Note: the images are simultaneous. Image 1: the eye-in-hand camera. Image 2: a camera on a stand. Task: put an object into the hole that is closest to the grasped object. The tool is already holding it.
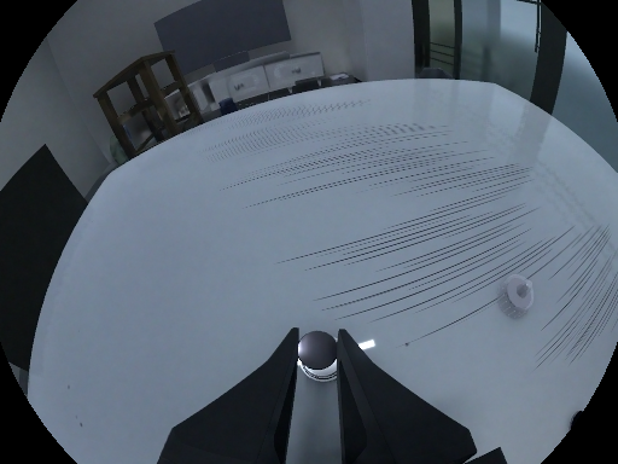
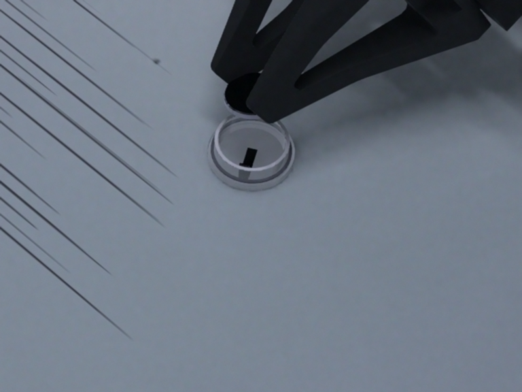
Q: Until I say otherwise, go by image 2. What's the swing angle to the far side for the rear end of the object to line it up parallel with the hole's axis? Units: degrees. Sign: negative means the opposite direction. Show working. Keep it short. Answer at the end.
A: Leading end at (254, 99)
10 mm back along its center line: (252, 77)
If it were straight, that would be at (256, 80)
The difference has a component of 3.2 px to the far side
At about 2.42 px/mm, that's 3.2 / 2.42 = 1.3 mm
Its rear end leans asin(1.3 / 10) = 7° that way, so its leading end points to the near side
Answer: -7
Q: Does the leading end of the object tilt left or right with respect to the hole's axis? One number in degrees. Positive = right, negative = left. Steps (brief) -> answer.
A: Leading end at (254, 99)
10 mm back along its center line: (252, 77)
If it were straight, that would be at (256, 80)
The difference has a component of 3.5 px left
At about 3.09 px/mm, that's 3.5 / 3.09 = 1.1 mm
Its rear end leans asin(1.1 / 10) = 6° that way, so its leading end points right
Answer: 6
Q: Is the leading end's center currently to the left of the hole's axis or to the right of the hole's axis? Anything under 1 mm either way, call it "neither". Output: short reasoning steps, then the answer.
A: Leading end at (254, 99), hole at (252, 140)
Gap along the axis ≈ 21.8 mm
Pushed straight in, it lands at (251, 139)
Its miss has a component of 0.6 px left
Scale that way ≈ 2.97 px/mm
Offset = 0.6 / 2.97 = 0.2 mm
Answer: neither
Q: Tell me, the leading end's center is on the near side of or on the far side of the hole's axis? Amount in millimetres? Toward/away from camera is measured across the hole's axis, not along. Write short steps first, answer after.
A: Leading end at (254, 99), hole at (252, 140)
Gap along the axis ≈ 21.8 mm
Pushed straight in, it lands at (251, 139)
Its miss has a component of 0.3 px to the far side
Scale that way ≈ 2.38 px/mm
Offset = 0.3 / 2.38 = 0.1 mm
Answer: far side, 0.1 mm
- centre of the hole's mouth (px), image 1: (322, 356)
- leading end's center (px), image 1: (317, 350)
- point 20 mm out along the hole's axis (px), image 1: (317, 351)
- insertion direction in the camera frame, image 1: [0.17, 0.63, 0.76]
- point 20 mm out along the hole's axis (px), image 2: (254, 103)
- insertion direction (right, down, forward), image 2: [-0.05, 0.58, 0.81]
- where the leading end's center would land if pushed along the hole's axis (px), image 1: (322, 356)
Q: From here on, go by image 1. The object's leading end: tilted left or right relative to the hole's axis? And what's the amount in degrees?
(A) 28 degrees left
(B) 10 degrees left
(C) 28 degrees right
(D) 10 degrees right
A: B
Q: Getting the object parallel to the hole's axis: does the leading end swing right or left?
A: right
